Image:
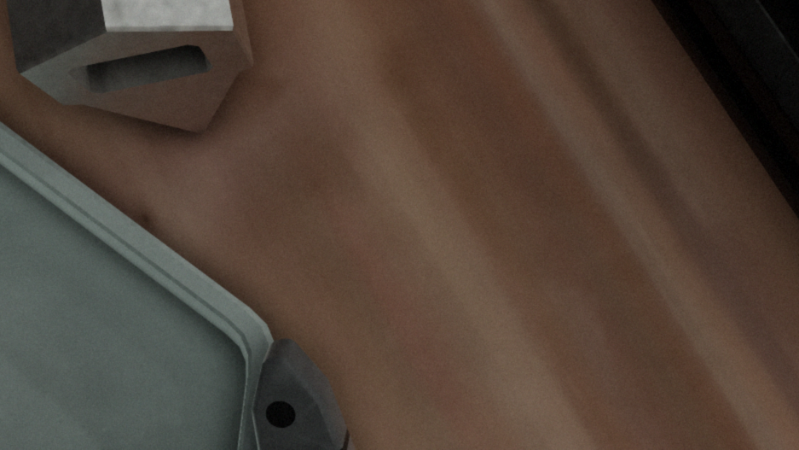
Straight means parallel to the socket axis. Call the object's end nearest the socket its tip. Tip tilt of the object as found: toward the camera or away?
As found, the tip is tilted 24° toward the camera.
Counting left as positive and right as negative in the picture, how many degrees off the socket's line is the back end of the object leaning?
-6°
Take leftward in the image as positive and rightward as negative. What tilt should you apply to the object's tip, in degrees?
-6°
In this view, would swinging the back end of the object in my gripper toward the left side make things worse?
No
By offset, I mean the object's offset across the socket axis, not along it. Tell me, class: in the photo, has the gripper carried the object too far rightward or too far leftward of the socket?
It has carried it too far rightward.
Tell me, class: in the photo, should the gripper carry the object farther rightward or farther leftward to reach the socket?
It should carry it farther leftward.
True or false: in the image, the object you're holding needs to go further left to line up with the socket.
True
